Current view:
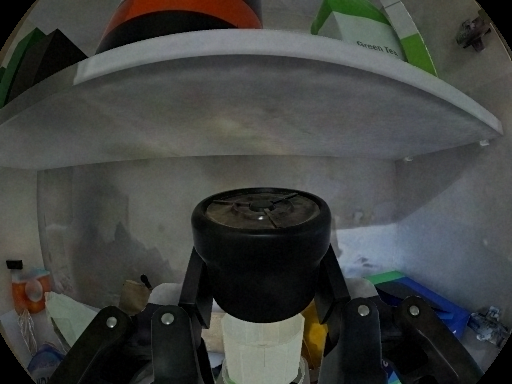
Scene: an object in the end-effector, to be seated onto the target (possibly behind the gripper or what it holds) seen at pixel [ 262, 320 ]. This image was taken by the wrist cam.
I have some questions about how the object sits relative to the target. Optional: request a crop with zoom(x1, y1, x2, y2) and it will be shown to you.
zoom(170, 144, 410, 384)
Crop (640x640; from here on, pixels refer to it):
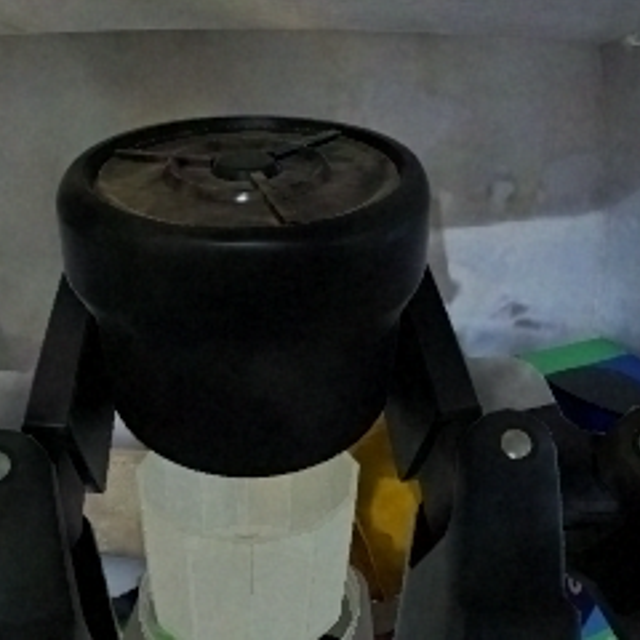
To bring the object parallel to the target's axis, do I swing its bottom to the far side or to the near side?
near side
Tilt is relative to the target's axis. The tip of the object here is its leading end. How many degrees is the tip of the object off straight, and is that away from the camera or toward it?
16°, away from the camera
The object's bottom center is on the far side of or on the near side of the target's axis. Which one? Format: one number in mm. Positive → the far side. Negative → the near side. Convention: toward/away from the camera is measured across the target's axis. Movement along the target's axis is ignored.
-1
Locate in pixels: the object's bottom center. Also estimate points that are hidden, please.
(250, 373)
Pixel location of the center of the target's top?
(247, 471)
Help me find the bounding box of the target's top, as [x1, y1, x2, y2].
[134, 419, 359, 542]
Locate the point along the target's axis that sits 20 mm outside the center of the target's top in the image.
(247, 379)
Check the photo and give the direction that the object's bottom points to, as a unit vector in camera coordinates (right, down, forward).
[0.03, 0.96, 0.26]
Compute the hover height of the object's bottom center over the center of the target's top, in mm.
22 mm
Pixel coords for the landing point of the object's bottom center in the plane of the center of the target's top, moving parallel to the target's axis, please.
(250, 474)
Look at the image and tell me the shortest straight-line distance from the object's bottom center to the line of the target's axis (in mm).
1 mm
